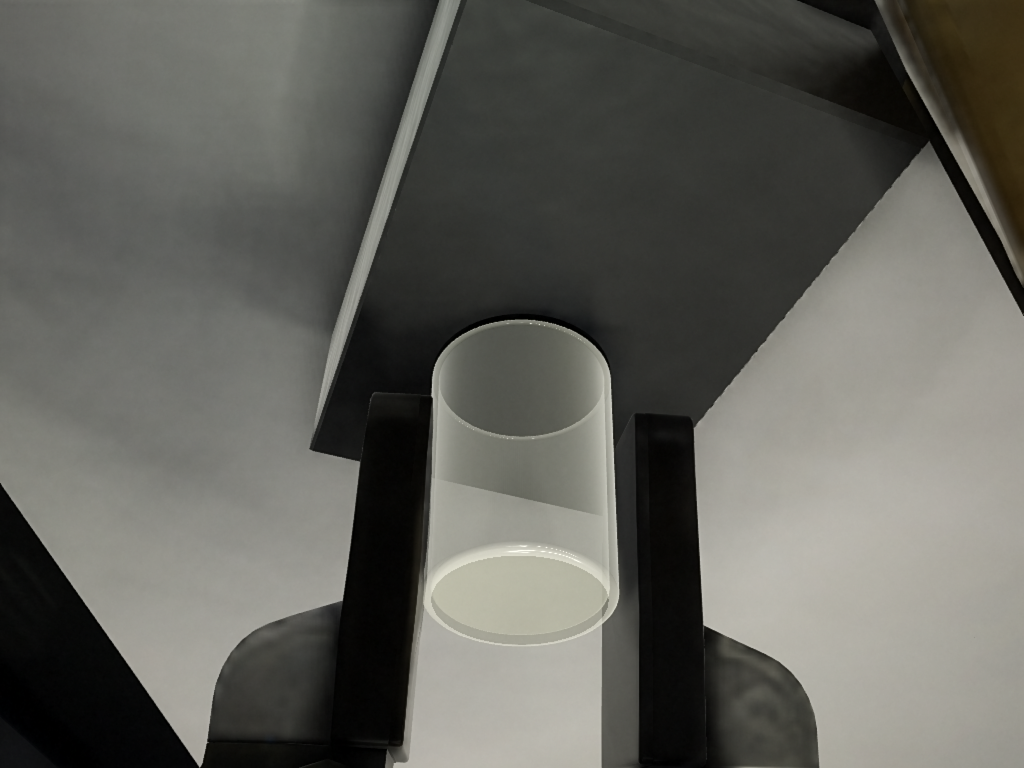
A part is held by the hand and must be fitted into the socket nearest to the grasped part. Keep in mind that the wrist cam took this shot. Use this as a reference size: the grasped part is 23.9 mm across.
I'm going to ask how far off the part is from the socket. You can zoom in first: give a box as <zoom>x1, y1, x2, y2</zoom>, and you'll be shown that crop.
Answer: <zoom>280, 200, 810, 730</zoom>
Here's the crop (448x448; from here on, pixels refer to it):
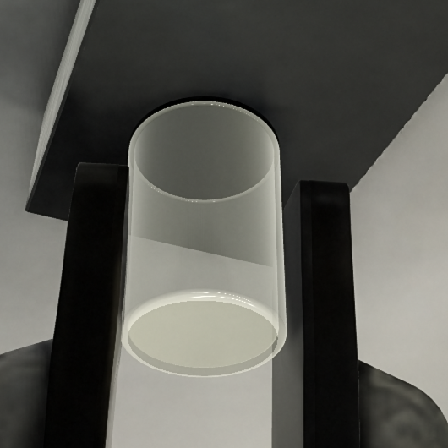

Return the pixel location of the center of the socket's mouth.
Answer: [204, 151]

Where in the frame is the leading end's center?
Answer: [204, 154]

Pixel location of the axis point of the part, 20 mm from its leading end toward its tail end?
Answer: [203, 258]

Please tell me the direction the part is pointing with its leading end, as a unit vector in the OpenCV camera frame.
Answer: [0.01, -0.73, 0.68]

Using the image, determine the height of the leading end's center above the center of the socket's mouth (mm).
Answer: 2.9 mm

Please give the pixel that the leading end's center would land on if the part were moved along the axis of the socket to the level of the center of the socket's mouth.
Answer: [204, 141]

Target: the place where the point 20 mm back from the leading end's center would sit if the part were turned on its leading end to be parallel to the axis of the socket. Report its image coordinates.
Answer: [204, 258]

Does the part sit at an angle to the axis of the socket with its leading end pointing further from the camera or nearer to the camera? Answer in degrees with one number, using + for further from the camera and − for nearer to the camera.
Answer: 0

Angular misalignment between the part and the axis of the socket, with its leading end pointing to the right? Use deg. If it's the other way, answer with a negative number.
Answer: 0

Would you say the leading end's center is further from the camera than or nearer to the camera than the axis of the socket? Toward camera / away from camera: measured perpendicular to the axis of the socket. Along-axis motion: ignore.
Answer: Nearer

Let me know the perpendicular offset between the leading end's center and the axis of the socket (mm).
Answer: 2.3 mm
